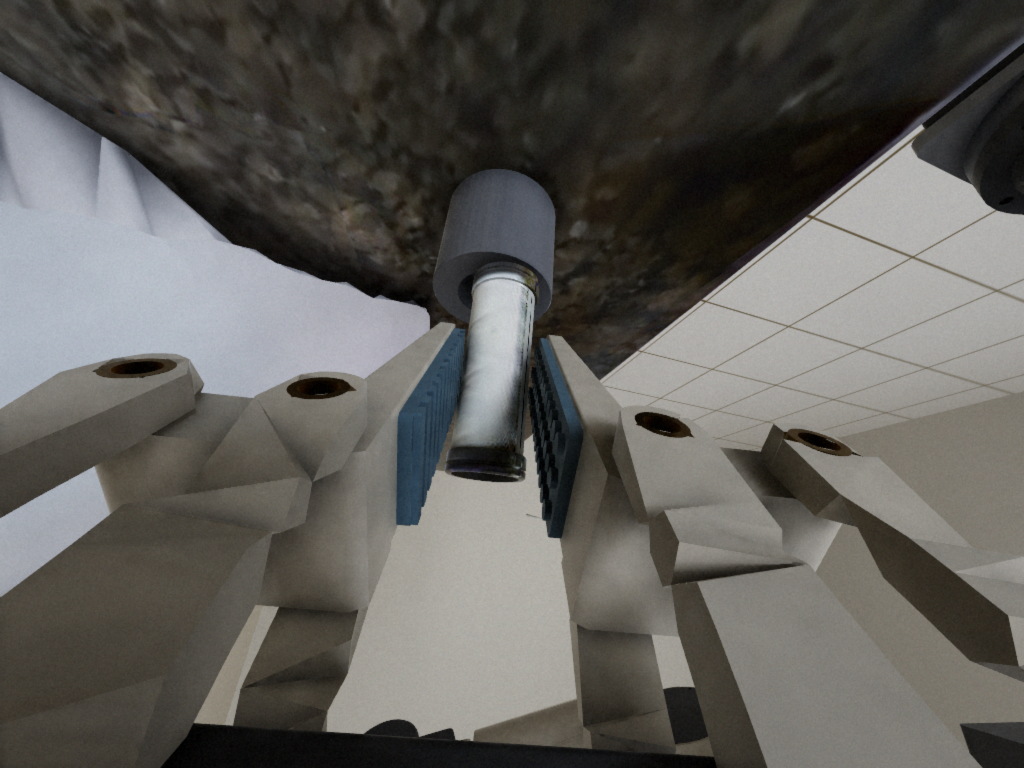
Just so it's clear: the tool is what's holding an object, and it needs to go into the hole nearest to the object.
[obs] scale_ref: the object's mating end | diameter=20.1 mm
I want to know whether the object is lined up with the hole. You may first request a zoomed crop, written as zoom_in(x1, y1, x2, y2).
zoom_in(340, 140, 780, 580)
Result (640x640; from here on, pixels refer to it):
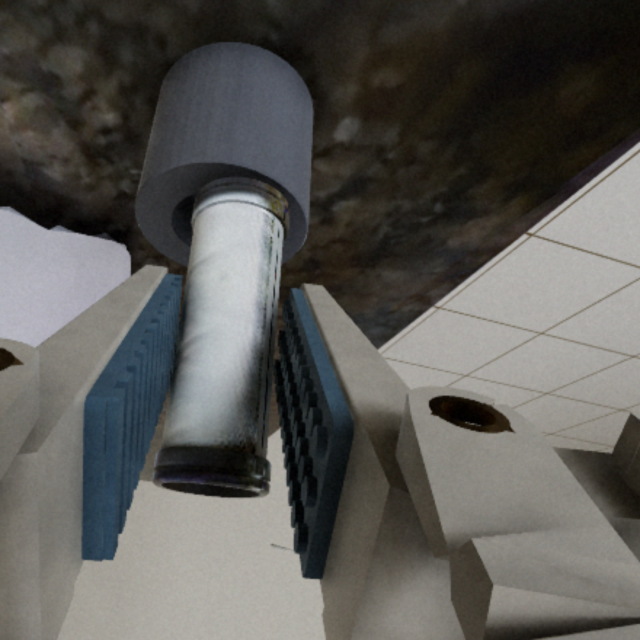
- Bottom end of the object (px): (242, 207)
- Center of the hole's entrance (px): (221, 227)
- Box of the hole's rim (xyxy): [171, 191, 271, 256]
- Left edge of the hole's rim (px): (170, 219)
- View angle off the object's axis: 53 degrees
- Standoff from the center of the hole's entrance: 2.4 mm
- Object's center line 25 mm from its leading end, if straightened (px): (230, 309)
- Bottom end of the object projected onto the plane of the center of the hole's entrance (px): (243, 198)
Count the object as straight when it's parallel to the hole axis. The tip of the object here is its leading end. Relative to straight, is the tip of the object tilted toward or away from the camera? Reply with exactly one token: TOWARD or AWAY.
TOWARD
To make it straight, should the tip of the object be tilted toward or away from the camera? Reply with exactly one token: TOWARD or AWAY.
AWAY
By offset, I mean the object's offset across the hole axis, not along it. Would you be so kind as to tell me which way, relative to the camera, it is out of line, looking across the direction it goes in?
Toward the camera
